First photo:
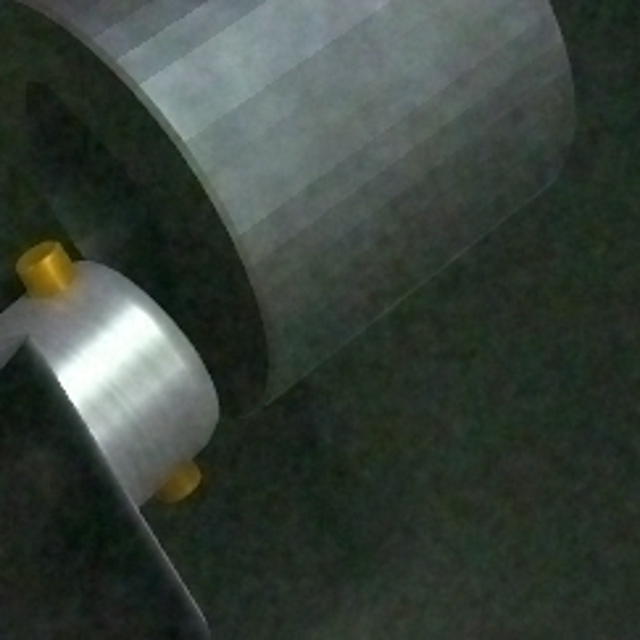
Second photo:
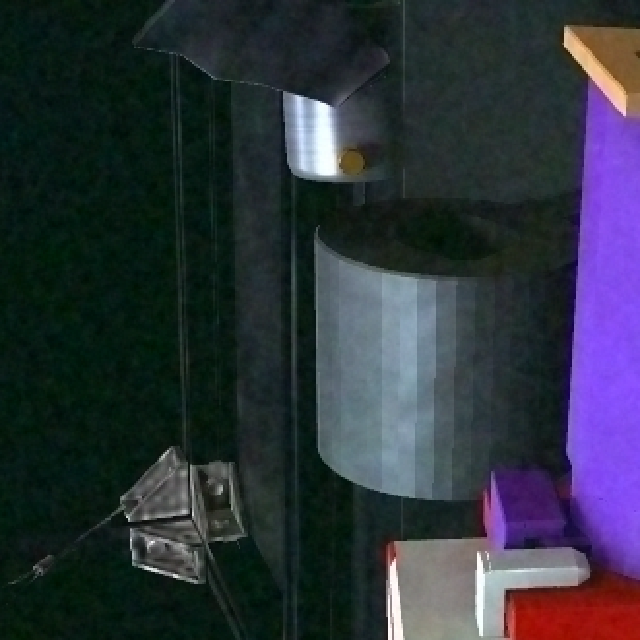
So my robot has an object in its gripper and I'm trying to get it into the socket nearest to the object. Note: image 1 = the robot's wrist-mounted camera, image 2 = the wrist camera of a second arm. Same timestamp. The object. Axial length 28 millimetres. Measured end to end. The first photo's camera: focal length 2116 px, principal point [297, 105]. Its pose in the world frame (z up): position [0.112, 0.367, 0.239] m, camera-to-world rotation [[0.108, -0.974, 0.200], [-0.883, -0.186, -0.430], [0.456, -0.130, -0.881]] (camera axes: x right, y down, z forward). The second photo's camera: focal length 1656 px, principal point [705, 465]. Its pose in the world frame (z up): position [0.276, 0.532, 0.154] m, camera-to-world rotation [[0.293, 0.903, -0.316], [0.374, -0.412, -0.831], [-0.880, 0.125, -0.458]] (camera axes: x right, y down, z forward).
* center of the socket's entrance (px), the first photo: [101, 212]
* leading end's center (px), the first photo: [144, 344]
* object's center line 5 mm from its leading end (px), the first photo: [101, 381]
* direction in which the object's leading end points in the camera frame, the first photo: [0.68, -0.57, 0.46]
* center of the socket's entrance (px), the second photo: [455, 234]
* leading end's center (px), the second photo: [347, 172]
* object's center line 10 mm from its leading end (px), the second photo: [344, 112]
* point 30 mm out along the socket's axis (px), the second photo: [459, 56]
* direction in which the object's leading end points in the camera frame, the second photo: [-0.03, 0.93, 0.36]
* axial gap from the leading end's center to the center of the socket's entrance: 9.1 mm
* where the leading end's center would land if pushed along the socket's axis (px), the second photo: [347, 224]
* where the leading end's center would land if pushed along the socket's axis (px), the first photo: [225, 285]
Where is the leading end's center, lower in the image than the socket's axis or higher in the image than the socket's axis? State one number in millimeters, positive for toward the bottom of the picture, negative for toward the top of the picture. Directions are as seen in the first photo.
11.7
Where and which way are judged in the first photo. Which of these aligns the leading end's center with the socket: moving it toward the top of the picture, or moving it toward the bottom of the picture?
up
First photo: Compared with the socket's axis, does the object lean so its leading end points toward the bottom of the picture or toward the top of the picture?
up
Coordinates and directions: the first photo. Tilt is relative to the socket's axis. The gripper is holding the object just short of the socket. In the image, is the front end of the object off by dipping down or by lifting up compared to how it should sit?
up
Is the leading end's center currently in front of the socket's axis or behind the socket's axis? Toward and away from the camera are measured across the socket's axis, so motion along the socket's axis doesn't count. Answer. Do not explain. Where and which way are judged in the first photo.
in front
